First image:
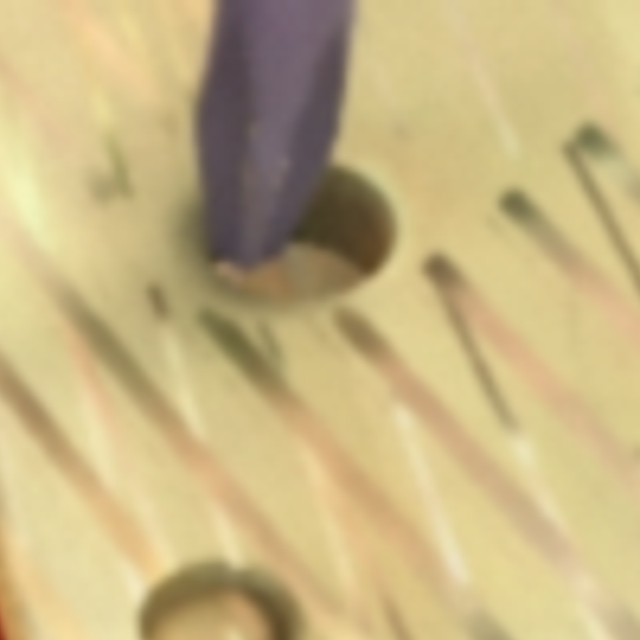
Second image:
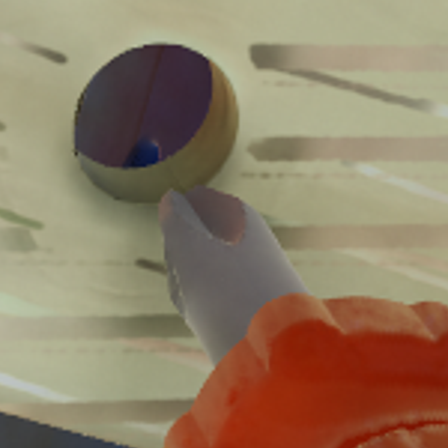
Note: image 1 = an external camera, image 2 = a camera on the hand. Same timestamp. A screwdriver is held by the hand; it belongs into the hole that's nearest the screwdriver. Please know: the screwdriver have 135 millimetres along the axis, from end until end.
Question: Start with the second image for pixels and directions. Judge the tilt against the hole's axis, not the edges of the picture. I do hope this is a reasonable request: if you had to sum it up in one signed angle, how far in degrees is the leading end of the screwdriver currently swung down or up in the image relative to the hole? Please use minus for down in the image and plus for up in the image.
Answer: -4°

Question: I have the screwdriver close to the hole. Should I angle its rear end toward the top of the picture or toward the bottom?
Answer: Bottom

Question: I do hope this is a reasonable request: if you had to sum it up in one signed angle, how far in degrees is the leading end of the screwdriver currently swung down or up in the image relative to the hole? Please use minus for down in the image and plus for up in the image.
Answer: -4°

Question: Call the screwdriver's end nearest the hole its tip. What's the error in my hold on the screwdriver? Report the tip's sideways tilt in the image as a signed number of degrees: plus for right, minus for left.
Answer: 2°

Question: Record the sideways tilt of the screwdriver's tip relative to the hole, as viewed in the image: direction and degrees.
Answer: Right, 2°

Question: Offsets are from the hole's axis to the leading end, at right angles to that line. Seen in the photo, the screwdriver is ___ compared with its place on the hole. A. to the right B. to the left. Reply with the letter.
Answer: A

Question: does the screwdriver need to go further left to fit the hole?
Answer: yes

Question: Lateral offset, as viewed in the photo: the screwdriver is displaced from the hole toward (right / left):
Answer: Right

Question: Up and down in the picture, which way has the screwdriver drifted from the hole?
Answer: Down

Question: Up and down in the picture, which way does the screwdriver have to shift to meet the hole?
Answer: Up

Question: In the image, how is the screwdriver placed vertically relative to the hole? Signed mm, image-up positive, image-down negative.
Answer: -7 mm
